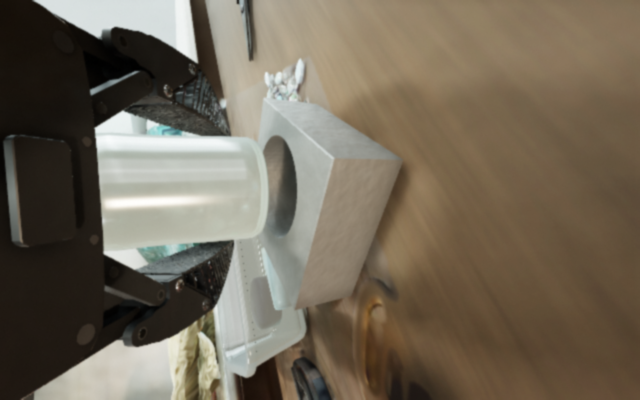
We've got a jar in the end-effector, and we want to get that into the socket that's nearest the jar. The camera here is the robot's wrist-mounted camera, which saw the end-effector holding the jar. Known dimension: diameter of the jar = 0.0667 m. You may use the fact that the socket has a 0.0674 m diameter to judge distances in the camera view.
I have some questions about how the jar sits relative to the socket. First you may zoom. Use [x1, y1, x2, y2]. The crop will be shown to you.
[30, 30, 330, 330]
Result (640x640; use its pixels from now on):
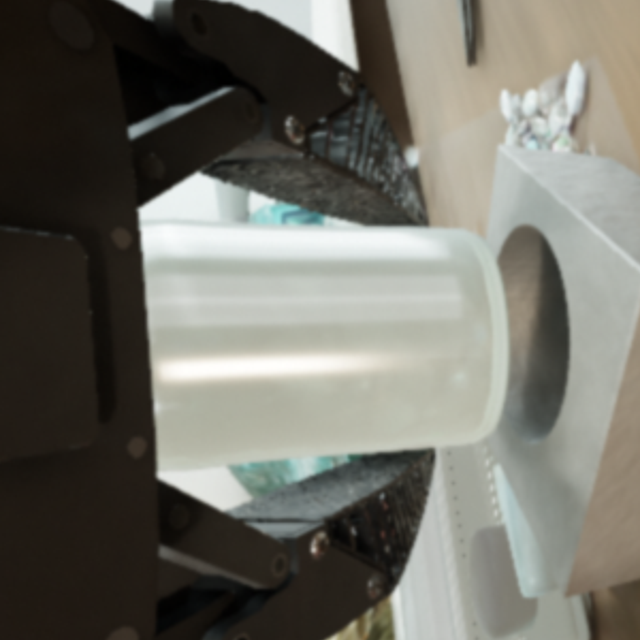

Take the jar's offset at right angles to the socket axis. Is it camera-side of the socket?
No.

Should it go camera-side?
Yes.

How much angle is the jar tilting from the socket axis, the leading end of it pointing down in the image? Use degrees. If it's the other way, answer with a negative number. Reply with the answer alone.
0

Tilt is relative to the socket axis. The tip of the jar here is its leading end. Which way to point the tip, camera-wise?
Away from the camera.

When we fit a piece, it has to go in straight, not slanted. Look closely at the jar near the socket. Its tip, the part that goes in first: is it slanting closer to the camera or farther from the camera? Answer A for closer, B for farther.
A

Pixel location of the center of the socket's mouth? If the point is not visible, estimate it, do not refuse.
(523, 335)

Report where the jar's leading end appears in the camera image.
(486, 336)

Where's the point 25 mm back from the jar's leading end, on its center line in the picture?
(403, 339)

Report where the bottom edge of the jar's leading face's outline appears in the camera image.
(489, 431)

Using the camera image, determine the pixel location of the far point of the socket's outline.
(489, 336)

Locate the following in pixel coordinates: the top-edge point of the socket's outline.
(519, 225)

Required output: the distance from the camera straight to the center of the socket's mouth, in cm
19.8 cm

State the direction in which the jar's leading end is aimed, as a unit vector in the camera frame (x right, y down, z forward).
[0.90, -0.05, 0.43]

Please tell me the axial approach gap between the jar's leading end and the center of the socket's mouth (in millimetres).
9

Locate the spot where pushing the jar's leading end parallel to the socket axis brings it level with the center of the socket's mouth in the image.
(512, 336)

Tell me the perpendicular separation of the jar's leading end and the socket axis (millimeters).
10
